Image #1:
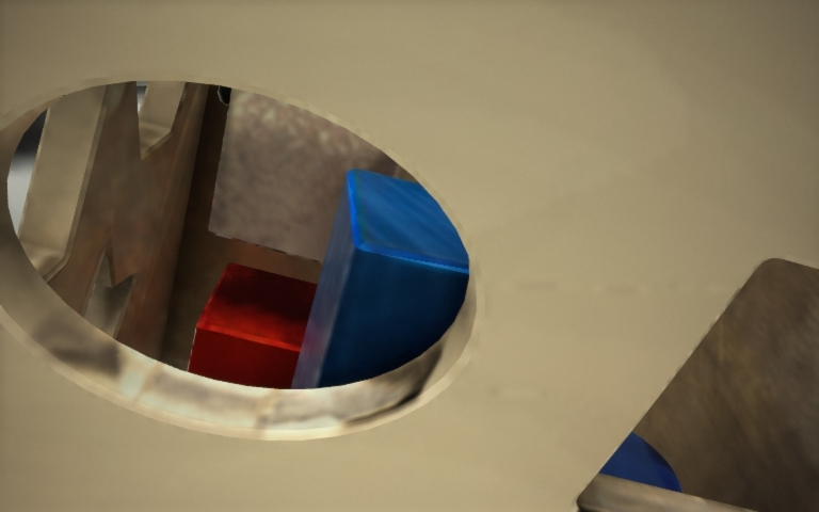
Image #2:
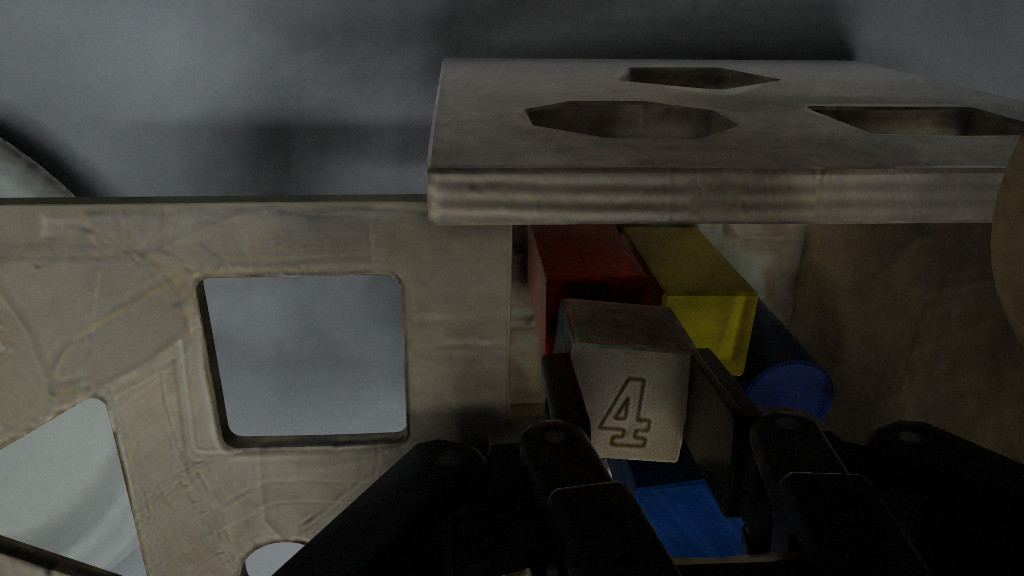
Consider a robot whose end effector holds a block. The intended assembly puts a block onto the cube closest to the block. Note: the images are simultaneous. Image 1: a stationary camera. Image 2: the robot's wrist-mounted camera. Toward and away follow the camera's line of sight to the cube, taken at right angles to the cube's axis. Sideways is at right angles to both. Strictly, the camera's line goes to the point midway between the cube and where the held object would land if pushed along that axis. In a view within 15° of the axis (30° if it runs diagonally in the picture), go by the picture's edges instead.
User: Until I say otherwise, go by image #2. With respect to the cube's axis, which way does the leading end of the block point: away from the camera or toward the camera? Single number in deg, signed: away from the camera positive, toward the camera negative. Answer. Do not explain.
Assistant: 4
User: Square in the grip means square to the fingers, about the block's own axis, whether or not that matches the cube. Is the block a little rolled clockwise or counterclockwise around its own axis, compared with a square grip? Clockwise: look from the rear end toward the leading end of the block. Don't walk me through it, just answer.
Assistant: clockwise
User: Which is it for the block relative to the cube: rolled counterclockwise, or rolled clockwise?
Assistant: clockwise
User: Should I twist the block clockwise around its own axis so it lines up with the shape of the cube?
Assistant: no
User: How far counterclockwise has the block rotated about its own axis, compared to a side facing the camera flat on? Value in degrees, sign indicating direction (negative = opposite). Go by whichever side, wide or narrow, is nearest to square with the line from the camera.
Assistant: -27
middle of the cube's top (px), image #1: [284, 306]
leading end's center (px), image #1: [304, 232]
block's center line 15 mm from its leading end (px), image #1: [321, 157]
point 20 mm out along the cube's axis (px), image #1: [307, 216]
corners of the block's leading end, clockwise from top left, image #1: [205, 233], [252, 194], [386, 230], [368, 278]
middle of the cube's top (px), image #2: [595, 324]
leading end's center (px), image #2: [607, 352]
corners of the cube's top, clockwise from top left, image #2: [546, 279], [649, 276], [642, 365], [544, 370]
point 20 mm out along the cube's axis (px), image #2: [609, 359]
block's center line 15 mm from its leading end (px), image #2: [618, 379]
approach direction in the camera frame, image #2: [-0.07, -0.41, 0.91]
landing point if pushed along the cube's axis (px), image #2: [596, 324]
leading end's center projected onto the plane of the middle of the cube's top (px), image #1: [285, 306]
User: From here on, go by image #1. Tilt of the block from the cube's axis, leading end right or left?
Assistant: right
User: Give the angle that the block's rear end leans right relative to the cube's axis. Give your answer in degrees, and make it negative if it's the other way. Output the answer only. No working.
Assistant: -2
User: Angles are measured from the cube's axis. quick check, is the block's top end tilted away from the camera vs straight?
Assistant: yes
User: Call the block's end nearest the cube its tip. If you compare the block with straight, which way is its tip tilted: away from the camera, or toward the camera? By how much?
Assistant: Toward the camera, 3 degrees
